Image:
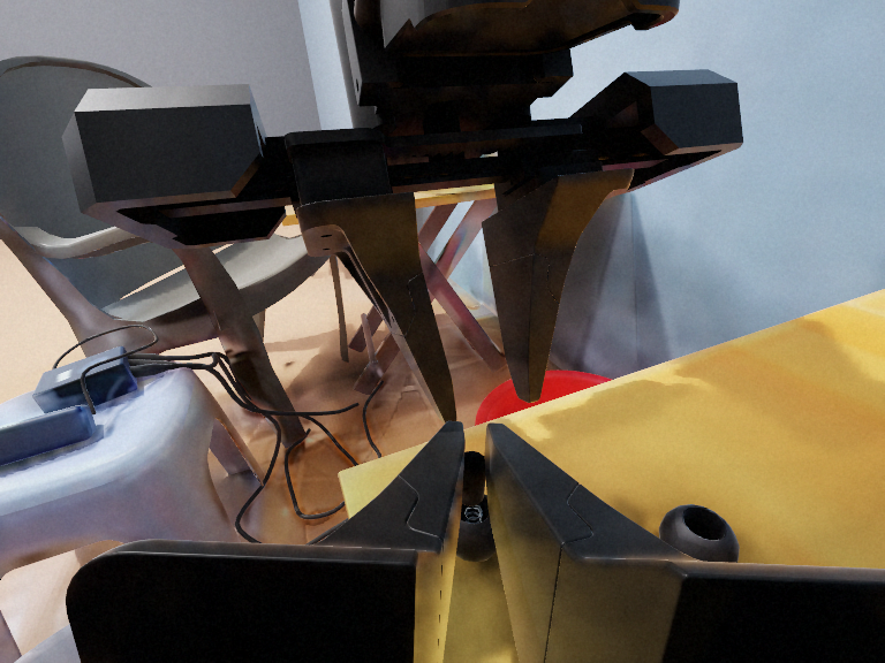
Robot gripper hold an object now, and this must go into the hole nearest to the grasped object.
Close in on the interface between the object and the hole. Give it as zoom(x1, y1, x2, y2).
zoom(410, 440, 530, 560)
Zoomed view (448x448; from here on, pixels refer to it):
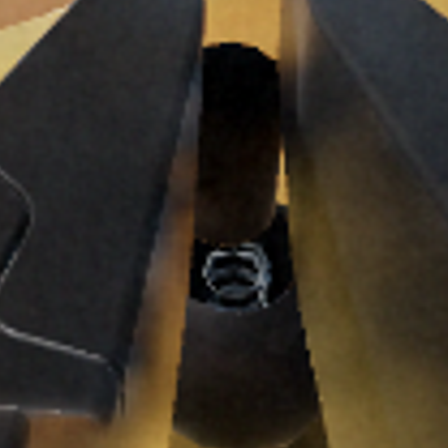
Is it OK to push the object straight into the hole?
No. Tilt the object's upper end 6° to the left and 3° nearer to the camera, pivoting on its lower end. Shift the object 1 mm to the right and 2 mm nearer to the camera. Then slide it straight in.
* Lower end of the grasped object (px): (222,207)
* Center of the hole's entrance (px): (236,252)
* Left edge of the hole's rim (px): (173,254)
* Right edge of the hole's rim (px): (299,251)
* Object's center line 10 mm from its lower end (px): (231,103)
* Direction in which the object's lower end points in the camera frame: [-0.04, 0.91, 0.42]
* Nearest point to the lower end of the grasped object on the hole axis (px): (235,227)
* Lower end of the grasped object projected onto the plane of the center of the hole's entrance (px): (223,232)
